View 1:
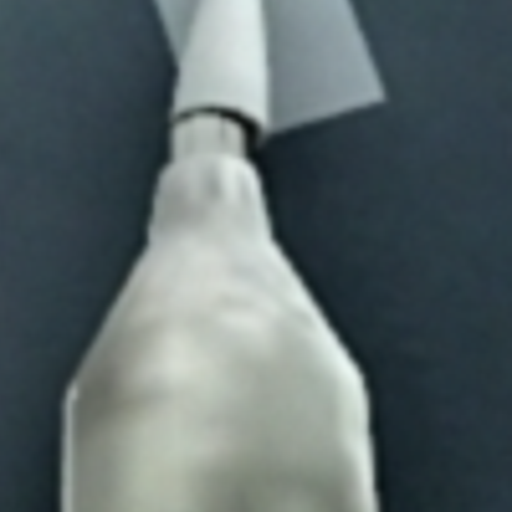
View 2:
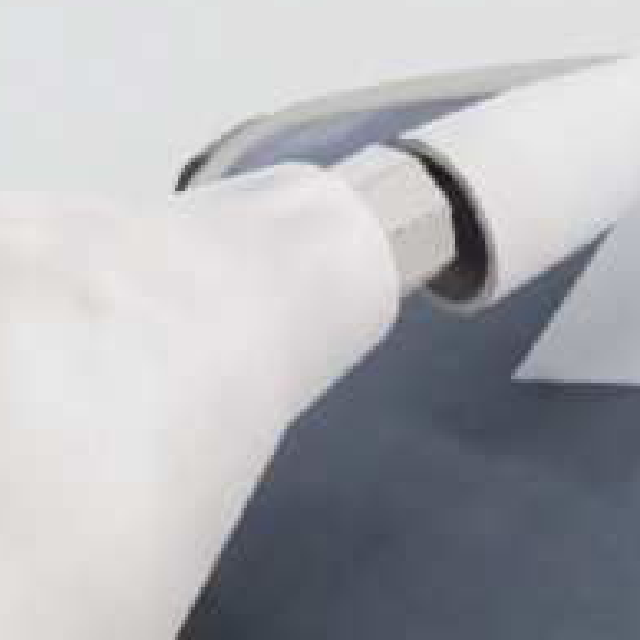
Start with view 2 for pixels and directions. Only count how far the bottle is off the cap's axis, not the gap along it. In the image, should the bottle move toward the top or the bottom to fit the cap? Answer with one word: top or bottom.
bottom

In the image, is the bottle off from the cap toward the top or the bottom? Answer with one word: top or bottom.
top

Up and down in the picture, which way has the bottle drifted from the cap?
Up

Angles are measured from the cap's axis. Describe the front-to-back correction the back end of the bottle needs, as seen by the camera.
Leaning away from the camera

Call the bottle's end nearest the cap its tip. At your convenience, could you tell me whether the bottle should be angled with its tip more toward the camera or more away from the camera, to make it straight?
Toward

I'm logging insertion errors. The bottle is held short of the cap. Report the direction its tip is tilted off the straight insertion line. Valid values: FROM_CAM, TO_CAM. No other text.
FROM_CAM

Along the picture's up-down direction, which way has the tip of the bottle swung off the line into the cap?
Upward

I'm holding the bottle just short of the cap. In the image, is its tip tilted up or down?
Up
